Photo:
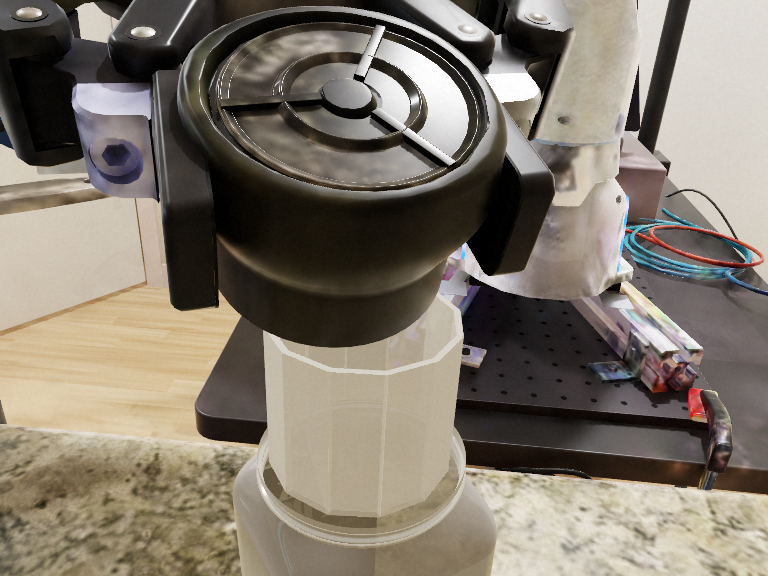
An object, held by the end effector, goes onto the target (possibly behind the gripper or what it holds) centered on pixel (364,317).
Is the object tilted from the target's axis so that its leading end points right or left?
left
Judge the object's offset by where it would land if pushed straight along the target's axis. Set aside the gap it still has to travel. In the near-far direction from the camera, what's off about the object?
It's too far from the camera.
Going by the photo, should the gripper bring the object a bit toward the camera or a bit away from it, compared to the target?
A bit toward the camera, 3 mm.
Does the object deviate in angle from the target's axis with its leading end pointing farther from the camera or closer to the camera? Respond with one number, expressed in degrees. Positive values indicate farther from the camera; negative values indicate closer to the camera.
25
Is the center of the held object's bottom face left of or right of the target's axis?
left
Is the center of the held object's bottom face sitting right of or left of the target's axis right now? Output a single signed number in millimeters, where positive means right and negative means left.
-8
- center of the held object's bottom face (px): (328,252)
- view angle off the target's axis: 60°
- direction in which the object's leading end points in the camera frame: [-0.15, 0.60, 0.79]
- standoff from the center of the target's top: 13 mm
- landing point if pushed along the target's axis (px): (327,310)
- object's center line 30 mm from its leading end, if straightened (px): (329,102)
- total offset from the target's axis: 8 mm
